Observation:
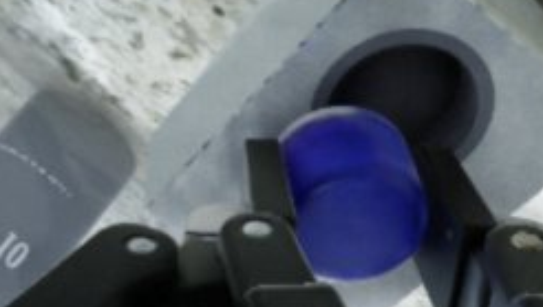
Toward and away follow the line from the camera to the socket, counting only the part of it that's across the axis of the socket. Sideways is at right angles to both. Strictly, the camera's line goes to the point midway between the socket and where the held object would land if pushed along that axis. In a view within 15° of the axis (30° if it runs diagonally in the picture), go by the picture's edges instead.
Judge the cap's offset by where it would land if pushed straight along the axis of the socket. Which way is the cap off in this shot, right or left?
It's off to the left.
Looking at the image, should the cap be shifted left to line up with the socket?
No
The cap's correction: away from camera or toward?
Toward the camera.
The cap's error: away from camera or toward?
Away from the camera.
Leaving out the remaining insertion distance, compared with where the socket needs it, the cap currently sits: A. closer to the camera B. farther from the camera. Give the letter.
B
